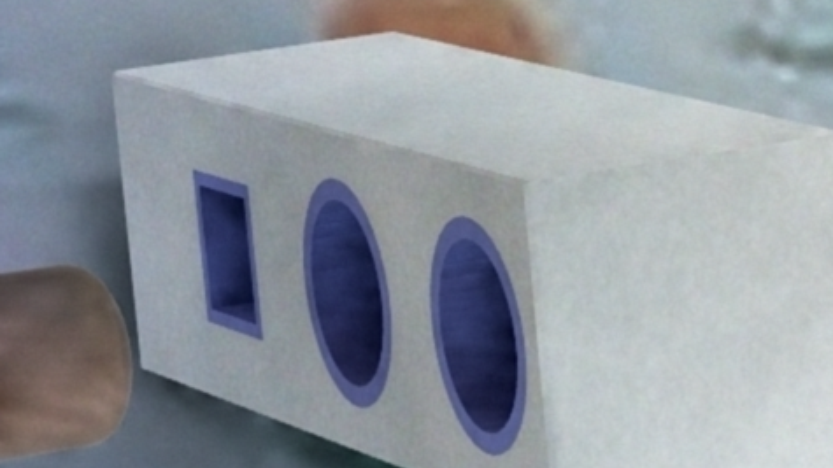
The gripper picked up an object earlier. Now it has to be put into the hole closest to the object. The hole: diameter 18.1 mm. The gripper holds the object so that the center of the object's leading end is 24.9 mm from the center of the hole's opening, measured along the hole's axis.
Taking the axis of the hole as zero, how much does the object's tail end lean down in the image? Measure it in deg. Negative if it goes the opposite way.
-0.1
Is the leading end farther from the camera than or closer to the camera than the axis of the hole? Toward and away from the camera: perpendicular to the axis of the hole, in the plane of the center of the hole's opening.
Closer
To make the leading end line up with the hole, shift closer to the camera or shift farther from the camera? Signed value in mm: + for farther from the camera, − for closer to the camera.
5.1
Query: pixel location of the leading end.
[121, 347]
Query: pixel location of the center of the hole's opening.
[346, 293]
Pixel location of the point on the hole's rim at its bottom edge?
[361, 386]
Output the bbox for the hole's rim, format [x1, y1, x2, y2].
[311, 199, 383, 386]
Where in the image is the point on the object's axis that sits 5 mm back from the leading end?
[70, 356]
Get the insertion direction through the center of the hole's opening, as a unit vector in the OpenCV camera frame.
[0.89, -0.15, 0.43]
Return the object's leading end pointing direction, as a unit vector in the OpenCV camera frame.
[0.89, -0.14, 0.43]
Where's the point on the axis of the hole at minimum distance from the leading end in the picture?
[101, 332]
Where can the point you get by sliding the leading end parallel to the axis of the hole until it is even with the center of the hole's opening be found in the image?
[368, 307]
